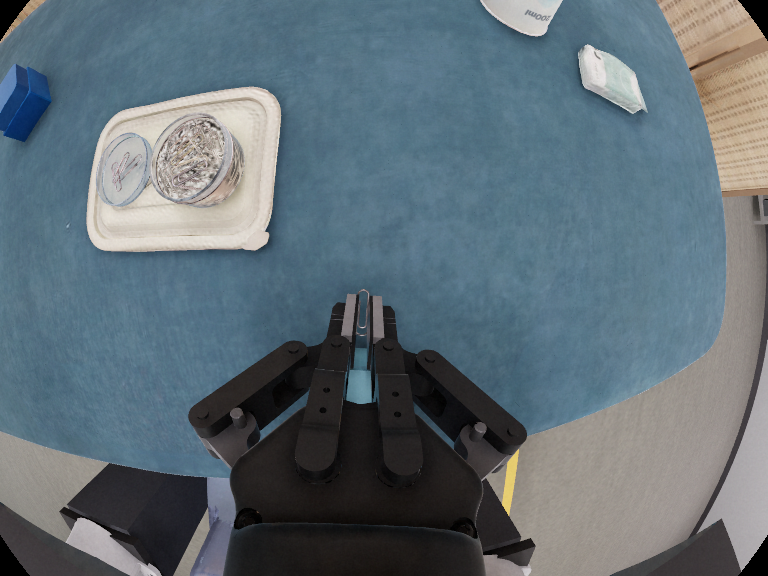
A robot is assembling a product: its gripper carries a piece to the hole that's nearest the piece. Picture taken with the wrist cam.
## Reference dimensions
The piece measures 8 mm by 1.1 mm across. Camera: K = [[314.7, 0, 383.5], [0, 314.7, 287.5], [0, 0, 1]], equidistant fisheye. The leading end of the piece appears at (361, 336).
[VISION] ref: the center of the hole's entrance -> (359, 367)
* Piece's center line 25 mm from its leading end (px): (364, 294)
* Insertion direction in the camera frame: [-0.08, 0.99, 0.09]
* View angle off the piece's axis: 69°
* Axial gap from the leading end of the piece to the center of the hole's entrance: 1.80 cm
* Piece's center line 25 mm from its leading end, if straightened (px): (364, 294)
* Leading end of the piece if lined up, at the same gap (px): (361, 337)
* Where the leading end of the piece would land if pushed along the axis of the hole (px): (359, 364)
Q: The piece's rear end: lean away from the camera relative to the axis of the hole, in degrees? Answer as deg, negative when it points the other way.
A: -6
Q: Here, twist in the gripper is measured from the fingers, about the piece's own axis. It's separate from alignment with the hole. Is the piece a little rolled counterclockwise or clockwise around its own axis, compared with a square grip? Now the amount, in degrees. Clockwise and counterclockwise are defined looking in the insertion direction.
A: Can't tell exactly from this view: somewhere between 10° clockwise and 25° counterclockwise. A closer look or another angle would help.
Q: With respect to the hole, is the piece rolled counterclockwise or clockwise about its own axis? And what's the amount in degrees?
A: Unclear from this view: probably between 13° clockwise and 22° counterclockwise. I'd look again from closer, or from another side.
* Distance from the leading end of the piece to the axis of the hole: 0.45 cm
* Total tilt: 6°
